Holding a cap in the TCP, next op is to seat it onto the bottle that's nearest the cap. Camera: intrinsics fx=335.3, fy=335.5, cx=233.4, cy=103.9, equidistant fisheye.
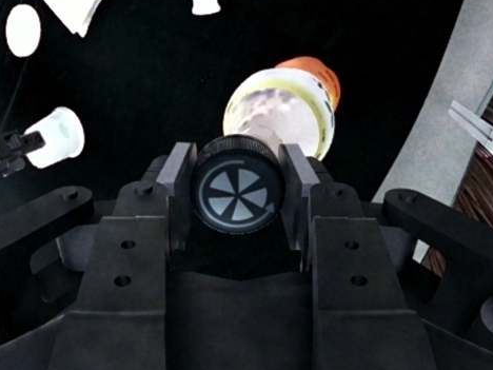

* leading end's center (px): [236, 175]
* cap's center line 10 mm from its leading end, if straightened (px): [227, 186]
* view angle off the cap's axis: 24 deg
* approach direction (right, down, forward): [0.32, -0.20, 0.93]
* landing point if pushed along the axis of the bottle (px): [257, 149]
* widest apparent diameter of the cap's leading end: 87 px
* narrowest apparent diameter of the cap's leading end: 78 px
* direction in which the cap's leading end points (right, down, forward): [0.00, -0.21, 0.98]
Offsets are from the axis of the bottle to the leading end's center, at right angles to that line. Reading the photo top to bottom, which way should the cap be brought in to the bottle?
Toward the bottom
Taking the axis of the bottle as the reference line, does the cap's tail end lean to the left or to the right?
right
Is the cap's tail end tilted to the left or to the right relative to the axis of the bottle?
right
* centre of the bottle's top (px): [251, 159]
